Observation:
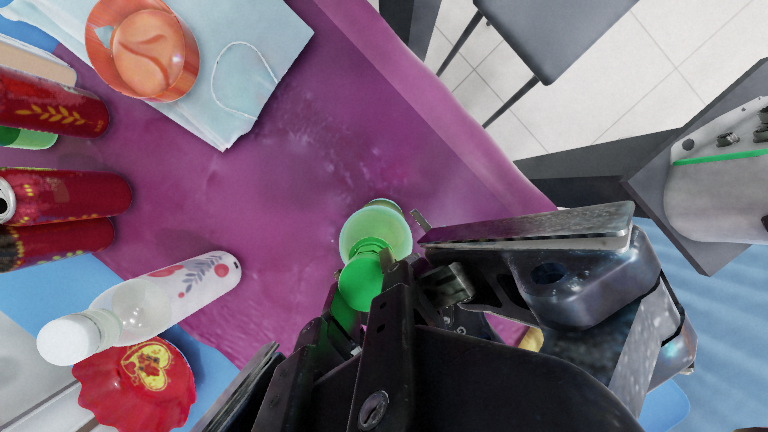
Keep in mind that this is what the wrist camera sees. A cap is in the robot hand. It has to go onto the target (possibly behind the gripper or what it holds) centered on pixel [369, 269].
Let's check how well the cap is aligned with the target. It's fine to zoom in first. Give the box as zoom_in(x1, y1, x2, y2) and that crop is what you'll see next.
zoom_in(310, 230, 410, 330)
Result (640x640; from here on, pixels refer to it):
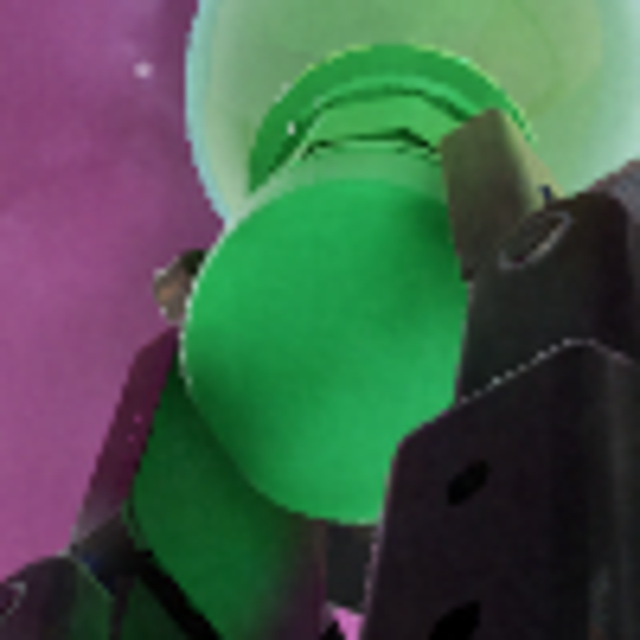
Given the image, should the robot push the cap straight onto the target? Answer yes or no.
No. Tilt the cap's back end 5 deg away from the camera, pivoting on its leading end. Move the cap 2.6 mm toward the camera. Then guide it straight on.
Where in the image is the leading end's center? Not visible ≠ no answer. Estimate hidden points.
(373, 297)
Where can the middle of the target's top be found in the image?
(379, 249)
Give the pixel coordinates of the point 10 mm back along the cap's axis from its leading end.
(362, 333)
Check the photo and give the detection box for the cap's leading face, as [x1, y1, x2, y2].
[215, 140, 531, 453]
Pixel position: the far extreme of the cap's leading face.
(336, 449)
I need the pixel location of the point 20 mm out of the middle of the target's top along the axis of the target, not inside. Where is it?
(358, 337)
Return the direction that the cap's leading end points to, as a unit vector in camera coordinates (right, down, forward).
[0.03, -0.05, 1.00]
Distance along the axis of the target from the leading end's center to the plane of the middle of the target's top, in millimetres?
5.2 mm
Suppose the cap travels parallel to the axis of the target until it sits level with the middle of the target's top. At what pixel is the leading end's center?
(378, 276)
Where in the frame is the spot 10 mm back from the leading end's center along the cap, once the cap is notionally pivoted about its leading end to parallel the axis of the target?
(362, 343)
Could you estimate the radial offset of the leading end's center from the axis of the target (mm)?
2.7
